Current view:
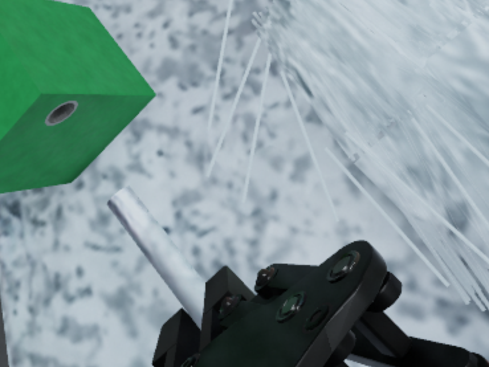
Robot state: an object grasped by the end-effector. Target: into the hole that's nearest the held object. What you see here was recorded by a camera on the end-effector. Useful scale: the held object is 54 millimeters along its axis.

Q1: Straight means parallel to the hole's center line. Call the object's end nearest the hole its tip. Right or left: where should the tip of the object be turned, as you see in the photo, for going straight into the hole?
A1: right
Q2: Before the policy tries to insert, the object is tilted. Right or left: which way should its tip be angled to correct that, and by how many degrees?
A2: Right, 3 degrees
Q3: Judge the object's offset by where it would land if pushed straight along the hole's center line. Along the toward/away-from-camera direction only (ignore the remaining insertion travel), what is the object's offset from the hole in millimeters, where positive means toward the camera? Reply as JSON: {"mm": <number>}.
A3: {"mm": 4.5}
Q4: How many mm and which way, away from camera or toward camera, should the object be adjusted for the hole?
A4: 4.5 mm away from the camera.
